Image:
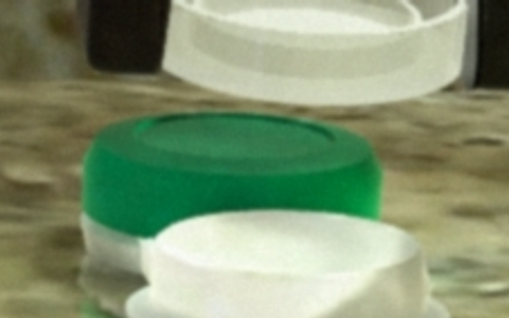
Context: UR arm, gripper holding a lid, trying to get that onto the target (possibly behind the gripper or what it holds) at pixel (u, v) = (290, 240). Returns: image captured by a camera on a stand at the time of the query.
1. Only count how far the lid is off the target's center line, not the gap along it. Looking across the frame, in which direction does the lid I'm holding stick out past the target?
To the right.
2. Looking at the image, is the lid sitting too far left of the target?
No
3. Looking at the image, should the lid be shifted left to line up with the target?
Yes
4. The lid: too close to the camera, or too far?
Too close
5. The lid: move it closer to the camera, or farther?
Farther
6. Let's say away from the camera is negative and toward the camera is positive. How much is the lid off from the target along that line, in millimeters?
+1.6 mm
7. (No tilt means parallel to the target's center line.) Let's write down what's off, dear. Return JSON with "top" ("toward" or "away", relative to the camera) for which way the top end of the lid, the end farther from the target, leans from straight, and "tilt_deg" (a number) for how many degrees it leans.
{"top": "toward", "tilt_deg": 6}
